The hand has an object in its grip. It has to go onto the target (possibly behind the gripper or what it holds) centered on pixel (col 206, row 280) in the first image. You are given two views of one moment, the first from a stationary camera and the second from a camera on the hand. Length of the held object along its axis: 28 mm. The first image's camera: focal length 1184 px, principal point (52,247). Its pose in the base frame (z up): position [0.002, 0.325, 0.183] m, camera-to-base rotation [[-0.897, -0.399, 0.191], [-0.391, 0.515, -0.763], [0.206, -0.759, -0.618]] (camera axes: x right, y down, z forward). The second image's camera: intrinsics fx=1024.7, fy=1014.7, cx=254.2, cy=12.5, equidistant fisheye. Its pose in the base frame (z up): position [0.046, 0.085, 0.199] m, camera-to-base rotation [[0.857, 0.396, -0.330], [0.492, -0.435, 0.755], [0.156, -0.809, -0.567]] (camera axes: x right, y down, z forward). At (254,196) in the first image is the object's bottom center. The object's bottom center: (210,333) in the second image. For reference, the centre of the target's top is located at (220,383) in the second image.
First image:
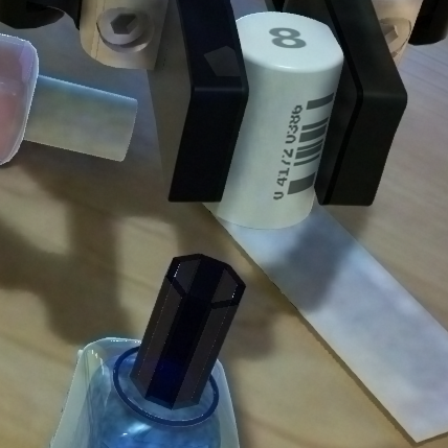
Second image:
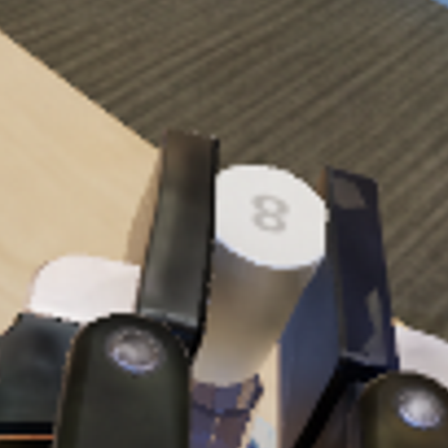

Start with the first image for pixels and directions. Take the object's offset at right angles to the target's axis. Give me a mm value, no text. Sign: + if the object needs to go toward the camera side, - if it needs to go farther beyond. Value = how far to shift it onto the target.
3.5
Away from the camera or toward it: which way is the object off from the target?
away
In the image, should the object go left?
Yes
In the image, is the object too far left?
No
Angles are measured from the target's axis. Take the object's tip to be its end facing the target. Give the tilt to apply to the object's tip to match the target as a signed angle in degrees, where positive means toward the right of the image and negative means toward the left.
-8°
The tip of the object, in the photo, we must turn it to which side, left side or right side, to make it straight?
left
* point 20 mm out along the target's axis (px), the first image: (244,182)
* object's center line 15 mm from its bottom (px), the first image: (271,113)
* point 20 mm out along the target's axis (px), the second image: (239,307)
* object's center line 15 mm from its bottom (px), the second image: (241,272)
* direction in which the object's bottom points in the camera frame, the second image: [-0.30, 0.76, 0.58]
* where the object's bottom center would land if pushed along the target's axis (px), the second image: (197,393)
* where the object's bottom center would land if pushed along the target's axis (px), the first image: (223,273)
